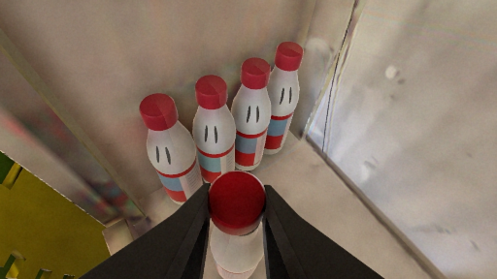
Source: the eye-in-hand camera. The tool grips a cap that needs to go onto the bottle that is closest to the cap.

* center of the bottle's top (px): [241, 215]
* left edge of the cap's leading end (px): [209, 203]
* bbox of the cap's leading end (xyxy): [208, 180, 264, 235]
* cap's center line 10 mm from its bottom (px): [237, 200]
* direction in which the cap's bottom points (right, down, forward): [-0.05, 0.49, 0.87]
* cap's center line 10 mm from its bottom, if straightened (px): [237, 198]
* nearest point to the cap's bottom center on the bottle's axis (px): [243, 198]
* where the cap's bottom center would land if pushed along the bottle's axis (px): [235, 222]
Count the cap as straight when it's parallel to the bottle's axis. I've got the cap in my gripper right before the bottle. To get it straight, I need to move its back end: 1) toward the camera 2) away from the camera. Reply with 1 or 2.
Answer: 2
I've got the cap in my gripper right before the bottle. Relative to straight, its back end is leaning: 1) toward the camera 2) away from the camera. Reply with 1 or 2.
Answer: 1
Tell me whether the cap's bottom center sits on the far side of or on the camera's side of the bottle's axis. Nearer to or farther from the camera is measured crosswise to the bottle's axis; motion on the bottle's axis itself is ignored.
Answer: camera's side
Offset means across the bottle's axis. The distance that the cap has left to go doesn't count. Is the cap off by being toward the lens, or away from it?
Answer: Toward the lens, 4.0 mm.
